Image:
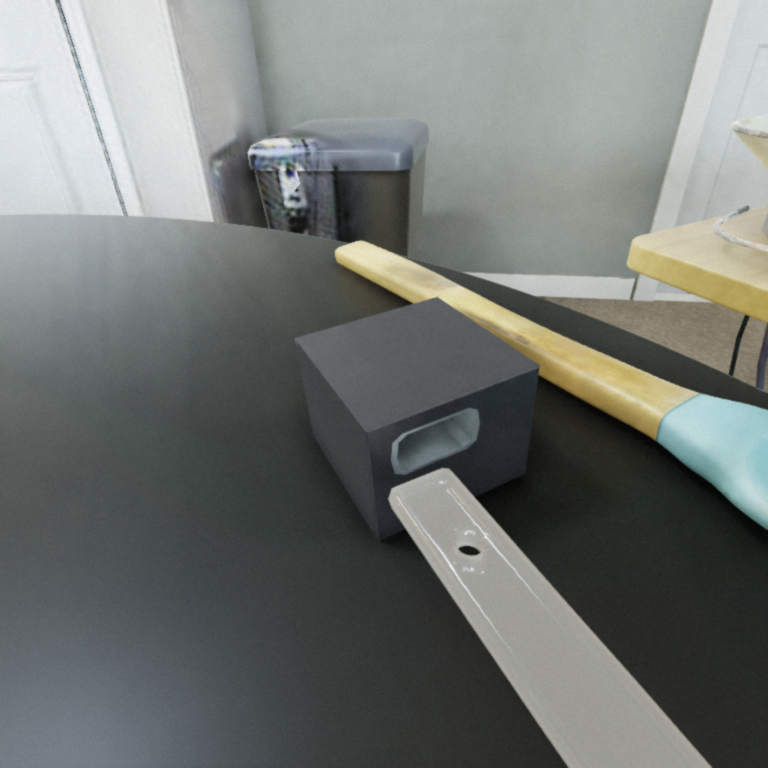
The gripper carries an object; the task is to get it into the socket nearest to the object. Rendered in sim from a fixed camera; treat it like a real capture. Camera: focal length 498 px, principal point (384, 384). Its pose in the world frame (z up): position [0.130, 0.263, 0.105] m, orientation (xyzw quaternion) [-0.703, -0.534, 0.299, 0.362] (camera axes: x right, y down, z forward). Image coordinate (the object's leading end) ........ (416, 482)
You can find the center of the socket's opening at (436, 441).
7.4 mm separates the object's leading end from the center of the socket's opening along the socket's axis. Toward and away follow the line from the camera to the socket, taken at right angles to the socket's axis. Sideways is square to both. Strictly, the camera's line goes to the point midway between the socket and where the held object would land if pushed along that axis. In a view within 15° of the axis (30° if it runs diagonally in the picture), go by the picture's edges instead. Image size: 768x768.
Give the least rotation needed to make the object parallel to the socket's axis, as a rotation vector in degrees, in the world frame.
[0, -2, 0]
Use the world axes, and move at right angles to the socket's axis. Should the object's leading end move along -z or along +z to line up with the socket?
+z
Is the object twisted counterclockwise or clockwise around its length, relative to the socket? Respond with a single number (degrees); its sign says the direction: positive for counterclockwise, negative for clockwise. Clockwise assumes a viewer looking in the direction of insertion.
-3
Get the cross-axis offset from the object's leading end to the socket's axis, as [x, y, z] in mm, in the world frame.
[-2.1, 9.5, 2.5]
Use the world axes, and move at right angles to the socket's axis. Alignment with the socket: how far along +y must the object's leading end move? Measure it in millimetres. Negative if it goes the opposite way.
9.5
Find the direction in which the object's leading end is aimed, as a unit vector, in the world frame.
[-0.98, -0.21, 0.03]
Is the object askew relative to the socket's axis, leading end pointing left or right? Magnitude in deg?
1 degree right
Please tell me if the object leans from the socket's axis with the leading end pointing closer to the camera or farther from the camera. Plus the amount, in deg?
1 degree closer
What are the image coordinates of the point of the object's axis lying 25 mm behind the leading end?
(484, 571)
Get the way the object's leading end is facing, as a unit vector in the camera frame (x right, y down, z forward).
[-0.45, -0.51, 0.73]
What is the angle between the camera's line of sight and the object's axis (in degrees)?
54
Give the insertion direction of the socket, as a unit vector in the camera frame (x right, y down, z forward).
[-0.45, -0.49, 0.75]
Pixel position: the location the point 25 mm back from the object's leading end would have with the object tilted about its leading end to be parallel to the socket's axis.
(484, 568)
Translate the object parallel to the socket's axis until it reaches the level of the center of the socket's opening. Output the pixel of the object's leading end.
(401, 462)
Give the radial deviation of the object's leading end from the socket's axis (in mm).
10.0
